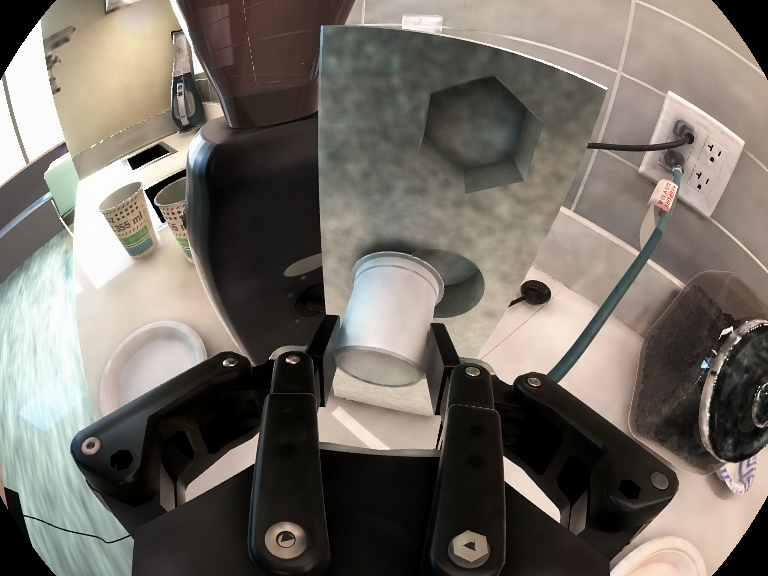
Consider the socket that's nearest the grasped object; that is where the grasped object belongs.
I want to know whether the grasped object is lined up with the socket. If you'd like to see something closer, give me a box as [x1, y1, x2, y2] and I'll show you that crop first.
[240, 150, 540, 450]
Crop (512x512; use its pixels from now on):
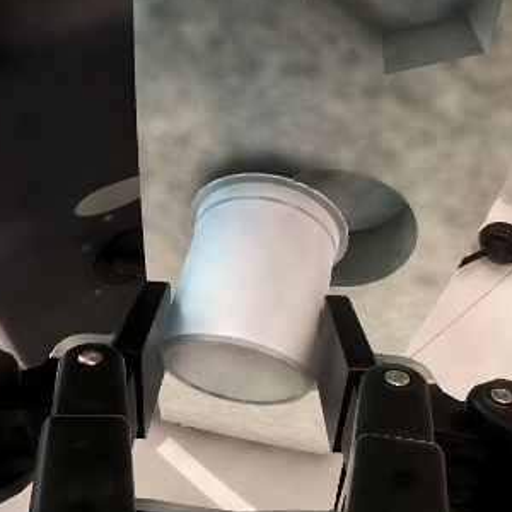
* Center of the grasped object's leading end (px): (268, 228)
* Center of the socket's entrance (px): (336, 234)
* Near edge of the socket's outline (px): (350, 170)
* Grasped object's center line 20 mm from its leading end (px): (254, 286)
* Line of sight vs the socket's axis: 45 deg
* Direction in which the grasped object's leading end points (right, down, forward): [0.20, -0.77, 0.61]
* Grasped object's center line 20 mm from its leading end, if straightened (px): (255, 282)
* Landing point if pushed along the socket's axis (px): (269, 224)
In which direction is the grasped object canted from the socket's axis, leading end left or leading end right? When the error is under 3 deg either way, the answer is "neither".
neither
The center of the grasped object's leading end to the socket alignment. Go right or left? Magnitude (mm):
19.3 mm right
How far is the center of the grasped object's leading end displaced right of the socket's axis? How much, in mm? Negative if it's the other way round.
-19.3
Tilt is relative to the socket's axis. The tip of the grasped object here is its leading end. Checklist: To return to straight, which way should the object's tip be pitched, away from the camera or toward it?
The tip should be pitched 6° away from the camera.
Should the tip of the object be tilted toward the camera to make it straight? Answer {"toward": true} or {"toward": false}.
{"toward": false}
